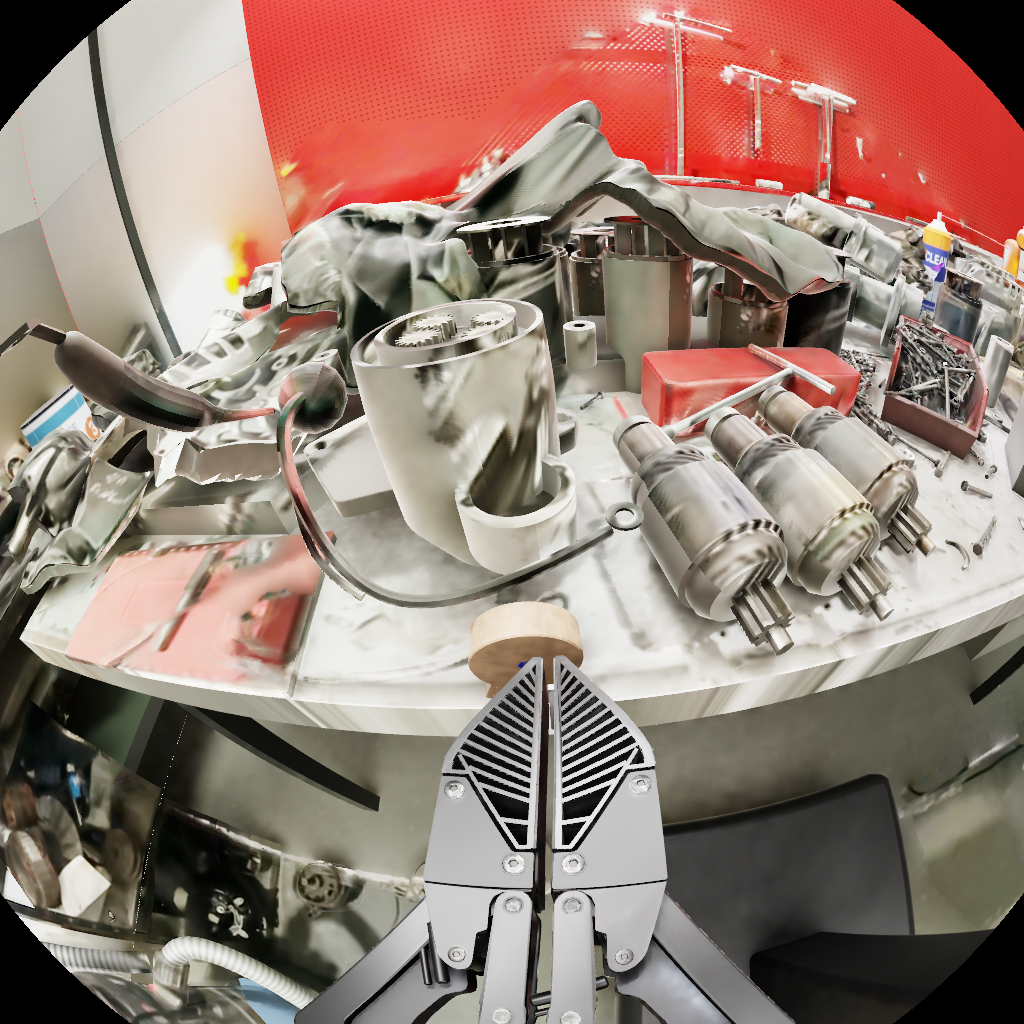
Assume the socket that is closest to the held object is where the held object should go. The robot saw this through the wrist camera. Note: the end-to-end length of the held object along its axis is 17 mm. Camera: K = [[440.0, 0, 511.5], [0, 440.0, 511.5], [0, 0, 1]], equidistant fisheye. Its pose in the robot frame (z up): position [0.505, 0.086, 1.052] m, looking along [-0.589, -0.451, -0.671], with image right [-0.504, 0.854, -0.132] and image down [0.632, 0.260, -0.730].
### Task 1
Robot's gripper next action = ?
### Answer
Swing the held object's rear end 11 degrees farther from the camera, pivoting on its leading end. Shift the held object 8.7 mm left and 3.1 mm farther from the camera. Then slide it straight in.
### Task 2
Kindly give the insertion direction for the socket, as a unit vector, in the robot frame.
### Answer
[-0.84, -0.54, 0.00]
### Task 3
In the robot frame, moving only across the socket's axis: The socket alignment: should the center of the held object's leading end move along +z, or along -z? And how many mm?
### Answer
2.6 mm -z
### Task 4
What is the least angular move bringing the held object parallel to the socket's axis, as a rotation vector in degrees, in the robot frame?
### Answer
[-6, 9, 0]
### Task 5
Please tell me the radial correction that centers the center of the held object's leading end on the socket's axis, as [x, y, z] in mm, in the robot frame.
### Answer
[4.8, -7.4, -2.6]
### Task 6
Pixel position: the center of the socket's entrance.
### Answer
[526, 665]
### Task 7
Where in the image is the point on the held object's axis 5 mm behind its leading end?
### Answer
[552, 699]
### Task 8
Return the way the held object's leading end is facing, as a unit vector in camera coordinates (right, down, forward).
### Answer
[-0.01, -0.52, 0.85]
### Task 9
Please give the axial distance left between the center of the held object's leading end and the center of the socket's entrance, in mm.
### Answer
11.7
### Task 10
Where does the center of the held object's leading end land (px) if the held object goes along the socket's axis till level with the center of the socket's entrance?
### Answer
[549, 659]
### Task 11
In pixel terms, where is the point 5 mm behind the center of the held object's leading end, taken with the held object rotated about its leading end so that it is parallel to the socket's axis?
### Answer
[553, 700]
